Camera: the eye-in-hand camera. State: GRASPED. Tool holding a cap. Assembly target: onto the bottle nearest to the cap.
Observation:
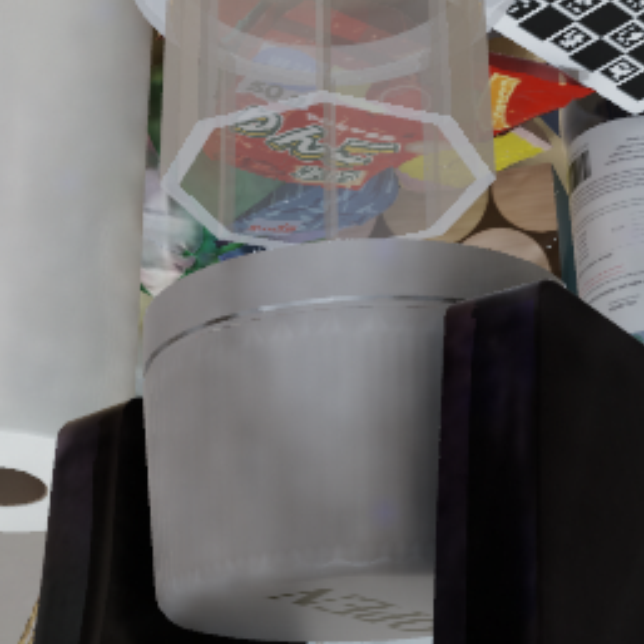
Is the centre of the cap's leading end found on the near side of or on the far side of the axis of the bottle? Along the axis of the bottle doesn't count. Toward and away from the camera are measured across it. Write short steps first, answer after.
Leading end at (358, 318), bottle at (328, 181)
Gap along the axis ≈ 12.8 mm
Pushed straight on, it lands at (355, 166)
Its miss has a component of 14.9 px to the near side
Scale that way ≈ 6.52 px/mm
Offset = 14.9 / 6.52 = 2.3 mm
Answer: Near side
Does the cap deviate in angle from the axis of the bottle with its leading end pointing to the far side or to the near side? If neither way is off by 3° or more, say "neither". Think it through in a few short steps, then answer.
Leading end at (358, 318)
20 mm back along its center line: (371, 594)
If it were straight, that would be at (364, 588)
The difference has a component of 8.2 px to the far side
At about 4.01 px/mm, that's 8.2 / 4.01 = 2.0 mm
Its tail end leans asin(2.0 / 20) = 6° that way, so its leading end points to the near side
Answer: Near side
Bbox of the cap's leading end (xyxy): [143, 238, 571, 381]
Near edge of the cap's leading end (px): (360, 238)
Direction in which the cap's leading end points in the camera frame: [-0.05, -0.94, 0.34]
